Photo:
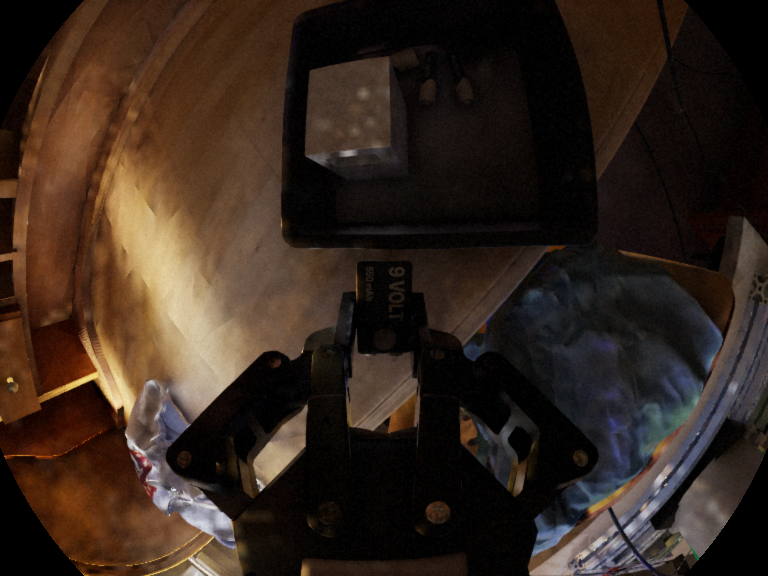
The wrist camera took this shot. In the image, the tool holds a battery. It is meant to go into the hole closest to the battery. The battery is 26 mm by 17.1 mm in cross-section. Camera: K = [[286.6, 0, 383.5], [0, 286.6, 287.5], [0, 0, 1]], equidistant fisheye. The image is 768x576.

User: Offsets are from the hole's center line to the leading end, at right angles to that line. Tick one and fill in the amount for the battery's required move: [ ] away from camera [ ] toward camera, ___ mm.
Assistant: Away from camera, 11.2 mm
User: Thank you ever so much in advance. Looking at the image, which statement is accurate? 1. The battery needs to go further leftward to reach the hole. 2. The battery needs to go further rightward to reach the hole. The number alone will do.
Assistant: 1
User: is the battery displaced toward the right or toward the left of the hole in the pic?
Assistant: toward the right
